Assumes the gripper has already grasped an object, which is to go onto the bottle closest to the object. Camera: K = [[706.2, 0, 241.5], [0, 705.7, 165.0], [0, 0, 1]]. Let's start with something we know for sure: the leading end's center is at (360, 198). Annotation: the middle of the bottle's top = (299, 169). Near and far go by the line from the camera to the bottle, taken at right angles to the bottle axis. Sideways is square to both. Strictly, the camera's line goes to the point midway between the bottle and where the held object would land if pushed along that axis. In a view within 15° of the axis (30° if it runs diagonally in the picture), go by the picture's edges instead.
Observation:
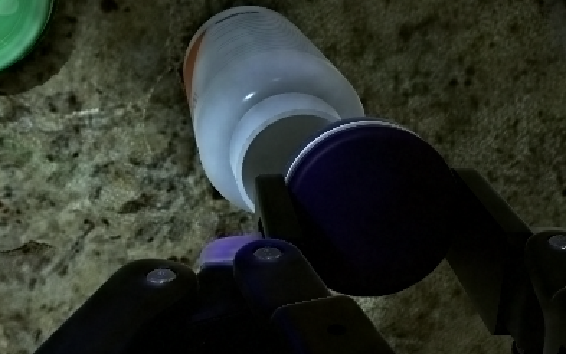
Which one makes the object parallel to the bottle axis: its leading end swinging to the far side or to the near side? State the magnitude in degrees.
11 degrees to the near side

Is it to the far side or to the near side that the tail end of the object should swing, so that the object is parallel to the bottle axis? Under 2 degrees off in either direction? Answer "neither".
far side
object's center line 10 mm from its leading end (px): (369, 210)
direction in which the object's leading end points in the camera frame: [-0.03, -0.23, 0.97]
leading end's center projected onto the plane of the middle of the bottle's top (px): (338, 164)
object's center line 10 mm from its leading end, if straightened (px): (373, 217)
